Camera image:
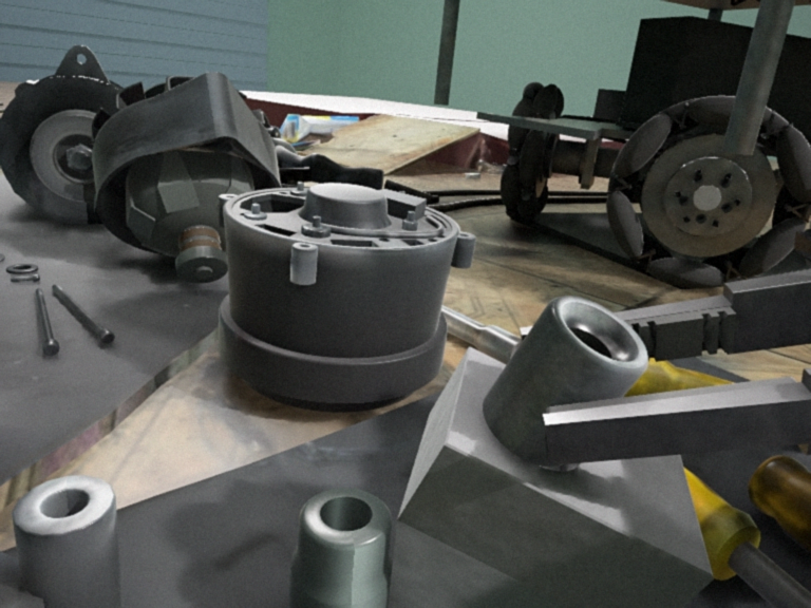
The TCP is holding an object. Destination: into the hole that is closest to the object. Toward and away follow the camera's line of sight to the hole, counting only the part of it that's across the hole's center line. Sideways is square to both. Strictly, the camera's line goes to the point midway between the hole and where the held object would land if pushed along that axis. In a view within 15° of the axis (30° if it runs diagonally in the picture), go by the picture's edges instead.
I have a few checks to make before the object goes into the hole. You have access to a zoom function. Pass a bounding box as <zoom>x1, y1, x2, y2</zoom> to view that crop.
<zoom>420, 270, 660, 510</zoom>
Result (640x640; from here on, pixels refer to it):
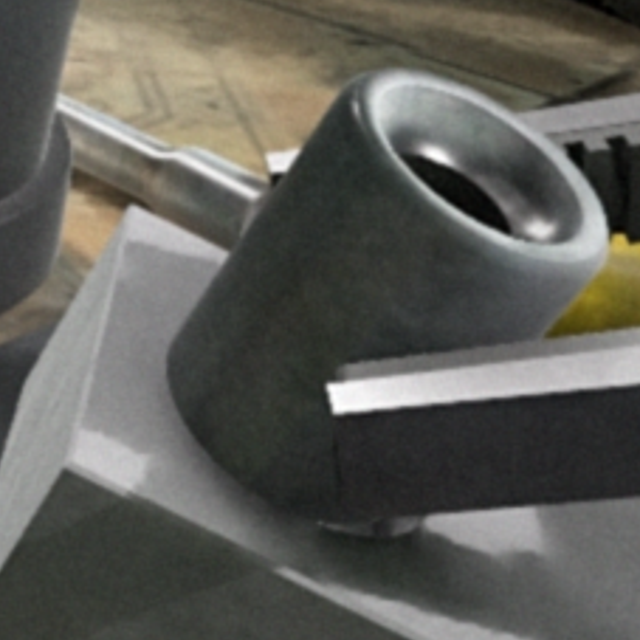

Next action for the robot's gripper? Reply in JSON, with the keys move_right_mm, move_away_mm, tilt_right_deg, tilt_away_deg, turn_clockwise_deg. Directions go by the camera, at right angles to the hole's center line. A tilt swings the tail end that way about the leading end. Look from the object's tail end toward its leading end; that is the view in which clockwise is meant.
{"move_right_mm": 2.1, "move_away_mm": 3.2, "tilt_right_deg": -2, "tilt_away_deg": 3, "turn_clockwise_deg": 0}
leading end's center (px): [287, 412]
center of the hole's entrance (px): [307, 421]
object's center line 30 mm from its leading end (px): [451, 198]
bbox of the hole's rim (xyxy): [178, 319, 434, 536]
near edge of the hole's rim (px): [260, 489]
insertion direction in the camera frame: [-0.39, 0.78, 0.48]
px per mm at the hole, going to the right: 10.2
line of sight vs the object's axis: 54.0 degrees
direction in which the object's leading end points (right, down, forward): [-0.38, 0.75, 0.54]
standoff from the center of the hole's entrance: 1 mm
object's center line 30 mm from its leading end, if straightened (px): [447, 186]
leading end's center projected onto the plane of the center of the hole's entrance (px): [280, 422]
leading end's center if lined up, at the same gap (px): [314, 411]
